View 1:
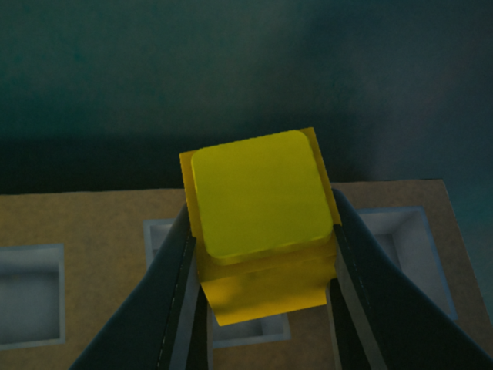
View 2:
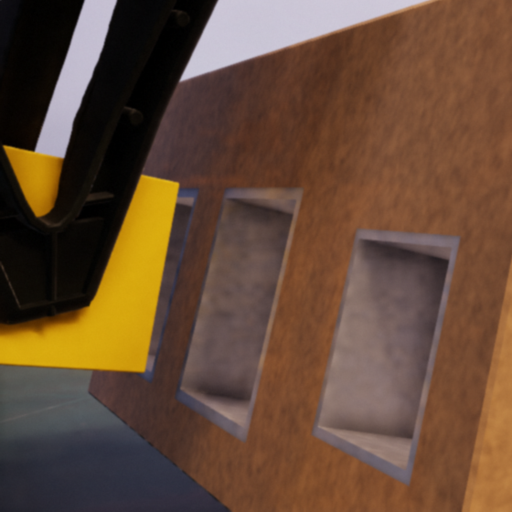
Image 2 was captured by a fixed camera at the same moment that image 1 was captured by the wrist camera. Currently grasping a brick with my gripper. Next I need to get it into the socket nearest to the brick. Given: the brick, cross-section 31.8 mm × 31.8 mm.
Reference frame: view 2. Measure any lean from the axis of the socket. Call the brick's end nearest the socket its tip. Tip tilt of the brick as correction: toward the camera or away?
As correction, the tip should be tilted 17° toward the camera.

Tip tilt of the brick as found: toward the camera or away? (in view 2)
As found, the tip is tilted 17° away from the camera.

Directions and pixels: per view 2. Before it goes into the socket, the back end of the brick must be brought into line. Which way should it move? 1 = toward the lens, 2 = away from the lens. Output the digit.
2

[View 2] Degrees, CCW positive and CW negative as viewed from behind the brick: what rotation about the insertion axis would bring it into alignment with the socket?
-2°

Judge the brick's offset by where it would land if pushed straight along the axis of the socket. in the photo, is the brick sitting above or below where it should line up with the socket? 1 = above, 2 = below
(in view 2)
1

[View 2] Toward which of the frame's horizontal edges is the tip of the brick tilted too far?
Toward the top edge

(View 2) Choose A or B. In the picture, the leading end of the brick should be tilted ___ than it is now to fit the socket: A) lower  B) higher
A

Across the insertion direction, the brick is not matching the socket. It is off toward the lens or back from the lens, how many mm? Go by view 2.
Back from the lens, 10.5 mm.

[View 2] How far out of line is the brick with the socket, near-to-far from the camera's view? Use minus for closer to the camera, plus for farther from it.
+10.5 mm

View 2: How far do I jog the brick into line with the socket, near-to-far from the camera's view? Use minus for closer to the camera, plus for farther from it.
-10.5 mm
